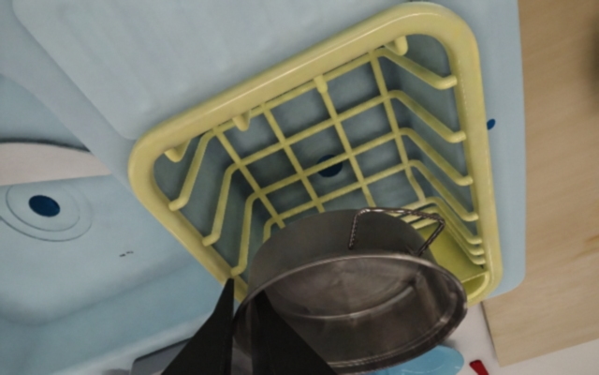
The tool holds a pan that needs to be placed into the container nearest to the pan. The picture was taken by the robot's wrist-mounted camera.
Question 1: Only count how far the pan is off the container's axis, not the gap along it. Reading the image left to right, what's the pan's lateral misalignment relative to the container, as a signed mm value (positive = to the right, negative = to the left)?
-9.5 mm
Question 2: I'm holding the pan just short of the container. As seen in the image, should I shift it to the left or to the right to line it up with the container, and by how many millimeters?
To the right, 9.5 mm
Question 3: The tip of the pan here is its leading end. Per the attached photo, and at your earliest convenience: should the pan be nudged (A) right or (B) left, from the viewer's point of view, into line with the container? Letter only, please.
A
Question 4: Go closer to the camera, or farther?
Closer.
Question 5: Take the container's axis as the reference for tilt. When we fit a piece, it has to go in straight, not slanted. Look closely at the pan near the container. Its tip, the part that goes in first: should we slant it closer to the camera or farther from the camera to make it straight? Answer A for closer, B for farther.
B
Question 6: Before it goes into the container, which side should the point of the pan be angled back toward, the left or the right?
It should be angled back toward the left.
